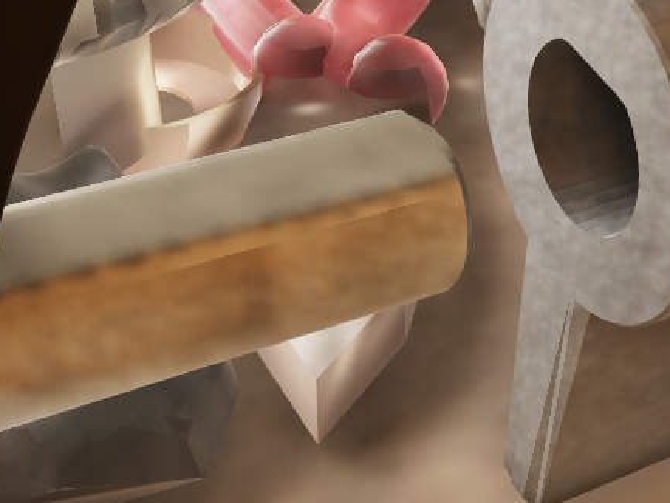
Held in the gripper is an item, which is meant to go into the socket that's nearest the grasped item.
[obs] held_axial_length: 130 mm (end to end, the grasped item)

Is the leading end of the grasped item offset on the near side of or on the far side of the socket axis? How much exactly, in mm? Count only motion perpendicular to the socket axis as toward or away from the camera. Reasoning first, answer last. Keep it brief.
Leading end at (429, 197), socket at (581, 138)
Gap along the axis ≈ 18.7 mm
Pushed straight in, it lands at (577, 153)
Its miss has a component of 7.9 px to the far side
Scale that way ≈ 4.33 px/mm
Offset = 7.9 / 4.33 = 1.8 mm
Answer: 1.8 mm to the far side
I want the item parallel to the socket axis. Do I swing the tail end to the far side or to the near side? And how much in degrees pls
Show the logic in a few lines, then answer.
If it were straight, the item would be seen about 65° from end-on
It's seen about 62° from end-on
Its tail end leans 65 - 62 = 3° to the near side, so its leading end points to the far side
Answer: 3° to the far side
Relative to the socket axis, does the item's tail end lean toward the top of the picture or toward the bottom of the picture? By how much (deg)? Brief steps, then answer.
Leading end at (429, 197)
30 mm back along its center line: (162, 272)
If it were straight, that would be at (158, 279)
The difference has a component of 5.9 px toward the top of the picture
At about 10.22 px/mm, that's 5.9 / 10.22 = 0.6 mm
Its tail end leans asin(0.6 / 30) = 1° that way, so its leading end points toward the bottom of the picture
Answer: 1° up
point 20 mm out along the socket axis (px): (422, 185)
